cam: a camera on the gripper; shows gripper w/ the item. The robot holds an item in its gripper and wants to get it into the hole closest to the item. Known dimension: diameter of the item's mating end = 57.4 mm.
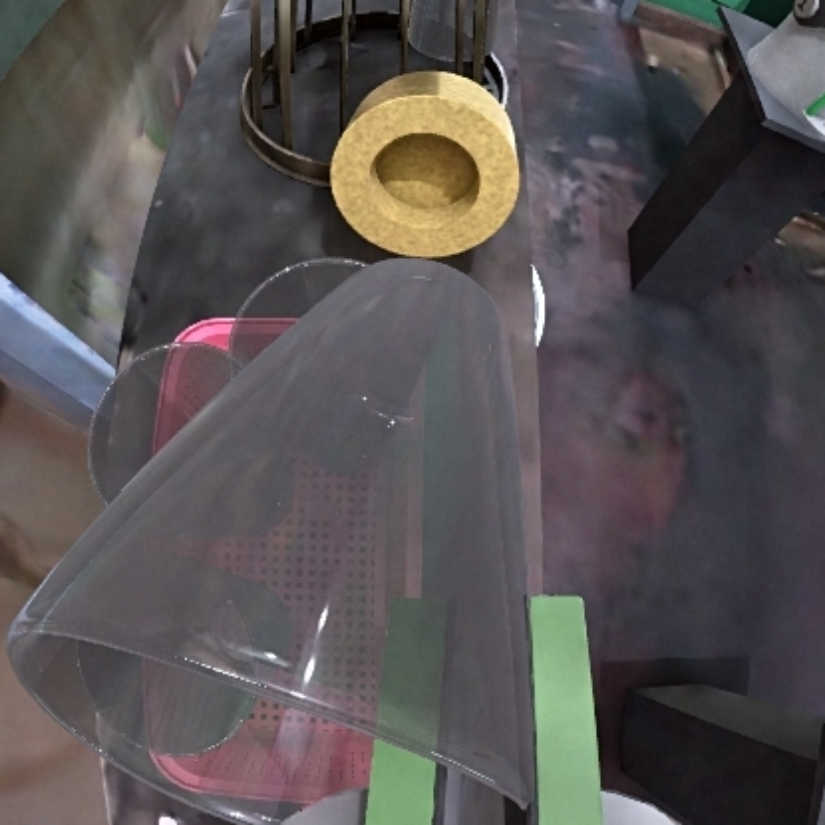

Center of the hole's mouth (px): [423, 182]
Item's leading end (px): [414, 345]
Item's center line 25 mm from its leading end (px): [395, 391]
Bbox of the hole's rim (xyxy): [368, 132, 480, 228]
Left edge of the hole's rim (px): [368, 176]
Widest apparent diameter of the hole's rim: 112 px
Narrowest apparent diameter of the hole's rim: 96 px
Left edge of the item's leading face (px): [324, 329]
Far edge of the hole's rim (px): [417, 228]
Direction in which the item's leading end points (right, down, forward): [0.10, -0.62, 0.78]
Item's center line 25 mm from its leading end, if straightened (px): [406, 414]
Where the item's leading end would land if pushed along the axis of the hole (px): [441, 139]
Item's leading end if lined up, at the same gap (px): [390, 402]

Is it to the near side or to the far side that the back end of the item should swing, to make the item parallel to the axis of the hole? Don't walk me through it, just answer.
Far side

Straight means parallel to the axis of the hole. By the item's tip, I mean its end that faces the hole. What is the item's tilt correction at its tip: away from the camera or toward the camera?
The tip needs 15.8° toward the camera.

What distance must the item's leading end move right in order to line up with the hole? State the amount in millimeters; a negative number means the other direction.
-5.1

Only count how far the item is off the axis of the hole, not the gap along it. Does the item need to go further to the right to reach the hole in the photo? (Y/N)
N

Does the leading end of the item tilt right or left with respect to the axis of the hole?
Right

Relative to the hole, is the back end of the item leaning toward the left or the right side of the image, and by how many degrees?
Toward the left side, 8.0 degrees

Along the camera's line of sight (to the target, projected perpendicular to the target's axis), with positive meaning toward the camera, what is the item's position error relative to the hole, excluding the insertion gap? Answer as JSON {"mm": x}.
{"mm": 26.2}
